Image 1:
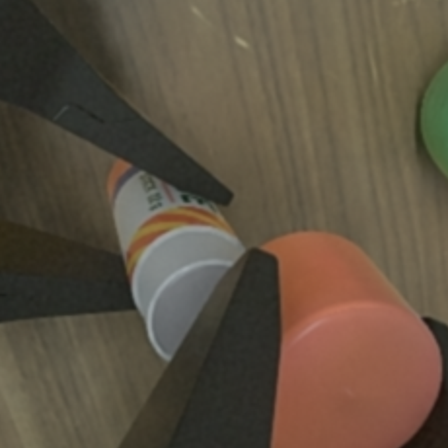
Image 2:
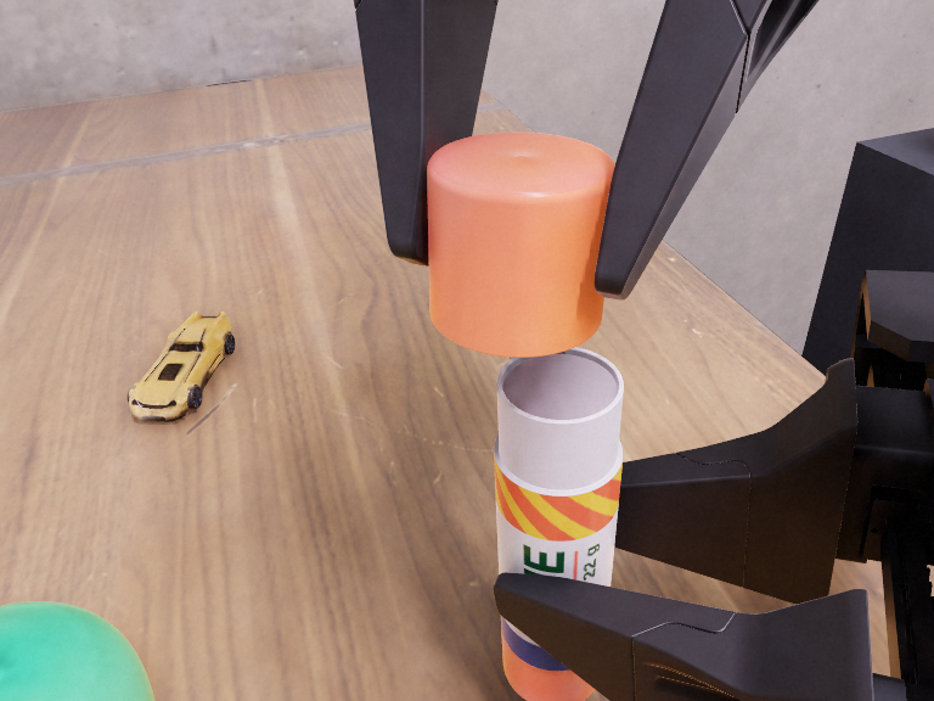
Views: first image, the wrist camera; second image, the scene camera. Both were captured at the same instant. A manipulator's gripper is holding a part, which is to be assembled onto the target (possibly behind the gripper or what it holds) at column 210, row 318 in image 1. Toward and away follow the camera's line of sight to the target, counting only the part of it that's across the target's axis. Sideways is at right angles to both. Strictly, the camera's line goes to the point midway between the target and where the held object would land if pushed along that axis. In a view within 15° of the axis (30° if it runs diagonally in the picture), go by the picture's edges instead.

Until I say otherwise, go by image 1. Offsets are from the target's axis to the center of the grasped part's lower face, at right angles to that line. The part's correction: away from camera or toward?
Away from the camera.
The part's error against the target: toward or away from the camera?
Toward
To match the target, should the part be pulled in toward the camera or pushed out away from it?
Pushed out
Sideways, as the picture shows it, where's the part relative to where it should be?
Too far right
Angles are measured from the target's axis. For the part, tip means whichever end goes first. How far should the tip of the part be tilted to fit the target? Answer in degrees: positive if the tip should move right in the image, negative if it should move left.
-4°
